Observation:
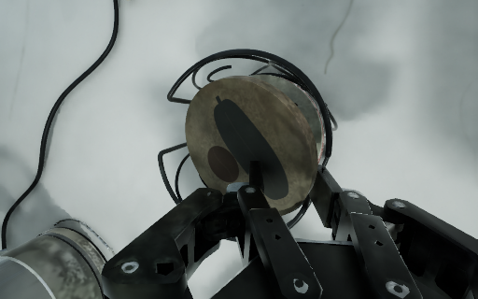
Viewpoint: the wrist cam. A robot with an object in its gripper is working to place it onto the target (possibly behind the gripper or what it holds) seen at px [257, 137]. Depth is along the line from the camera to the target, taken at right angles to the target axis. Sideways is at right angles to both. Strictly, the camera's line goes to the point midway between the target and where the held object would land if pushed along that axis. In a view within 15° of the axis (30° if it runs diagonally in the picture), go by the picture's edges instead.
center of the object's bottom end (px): (247, 149)
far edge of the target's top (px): (209, 161)
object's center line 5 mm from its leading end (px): (243, 152)
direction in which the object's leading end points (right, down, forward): [0.56, -0.40, 0.72]
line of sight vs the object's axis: 42°
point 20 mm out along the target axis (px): (250, 140)

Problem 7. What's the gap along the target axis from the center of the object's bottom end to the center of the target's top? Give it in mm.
Hard to tell at this size: roughly 23 to 45 mm. A closer look would help.
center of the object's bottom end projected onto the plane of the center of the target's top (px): (260, 141)

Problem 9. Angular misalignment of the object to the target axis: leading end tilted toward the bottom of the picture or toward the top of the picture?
up

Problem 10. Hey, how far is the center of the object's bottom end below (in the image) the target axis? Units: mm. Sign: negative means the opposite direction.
4.2

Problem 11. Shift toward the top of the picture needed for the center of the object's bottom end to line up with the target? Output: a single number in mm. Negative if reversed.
4.2

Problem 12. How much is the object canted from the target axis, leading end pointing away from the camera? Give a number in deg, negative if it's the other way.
-21
